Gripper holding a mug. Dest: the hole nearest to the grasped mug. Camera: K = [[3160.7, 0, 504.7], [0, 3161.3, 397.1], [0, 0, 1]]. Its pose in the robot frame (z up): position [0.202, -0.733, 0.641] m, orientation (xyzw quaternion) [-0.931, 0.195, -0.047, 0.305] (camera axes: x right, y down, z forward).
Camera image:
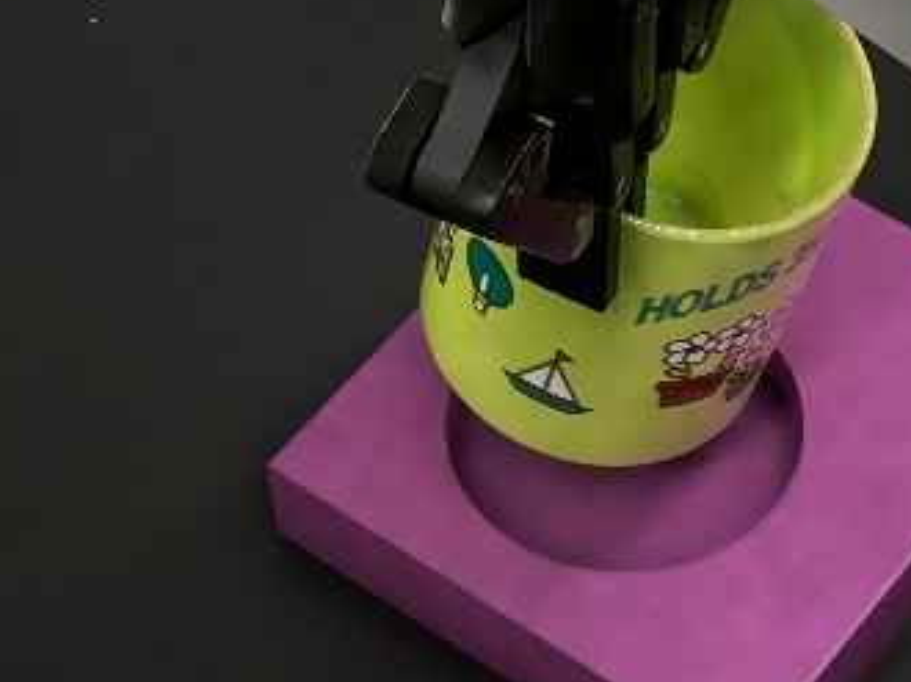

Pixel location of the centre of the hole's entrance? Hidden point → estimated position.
(624, 420)

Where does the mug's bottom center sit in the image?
(592, 318)

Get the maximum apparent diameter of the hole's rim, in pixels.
359

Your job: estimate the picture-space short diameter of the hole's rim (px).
291

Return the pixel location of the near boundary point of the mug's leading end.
(590, 468)

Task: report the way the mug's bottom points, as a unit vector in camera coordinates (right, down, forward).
[-0.18, 0.52, 0.83]

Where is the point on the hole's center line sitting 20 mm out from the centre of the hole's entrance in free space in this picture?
(624, 370)

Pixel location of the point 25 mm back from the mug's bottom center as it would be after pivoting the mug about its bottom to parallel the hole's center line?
(591, 253)

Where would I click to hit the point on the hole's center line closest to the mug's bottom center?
(624, 395)

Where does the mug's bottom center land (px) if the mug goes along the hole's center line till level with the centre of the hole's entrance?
(592, 344)

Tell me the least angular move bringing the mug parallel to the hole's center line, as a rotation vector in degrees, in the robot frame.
[-8, -10, 0]

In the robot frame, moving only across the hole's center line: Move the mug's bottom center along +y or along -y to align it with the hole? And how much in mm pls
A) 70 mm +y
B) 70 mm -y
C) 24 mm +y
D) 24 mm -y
D

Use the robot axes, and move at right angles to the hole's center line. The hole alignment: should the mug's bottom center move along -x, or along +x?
-x

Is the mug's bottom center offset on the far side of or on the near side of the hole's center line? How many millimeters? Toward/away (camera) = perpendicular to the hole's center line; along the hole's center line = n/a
23 mm to the far side

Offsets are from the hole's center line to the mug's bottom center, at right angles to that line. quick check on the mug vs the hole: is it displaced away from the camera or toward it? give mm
away from the camera, 23 mm

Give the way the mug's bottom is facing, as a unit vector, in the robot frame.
[-0.17, 0.14, -0.97]

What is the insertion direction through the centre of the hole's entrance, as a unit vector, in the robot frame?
[0.00, 0.00, -1.00]

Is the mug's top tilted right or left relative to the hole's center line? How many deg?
12° right

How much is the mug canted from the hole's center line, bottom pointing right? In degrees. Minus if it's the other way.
-12

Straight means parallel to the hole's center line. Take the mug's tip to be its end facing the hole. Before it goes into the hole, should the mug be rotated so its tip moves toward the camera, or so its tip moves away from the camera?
It should be rotated so its tip moves toward the camera.

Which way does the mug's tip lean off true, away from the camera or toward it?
Away
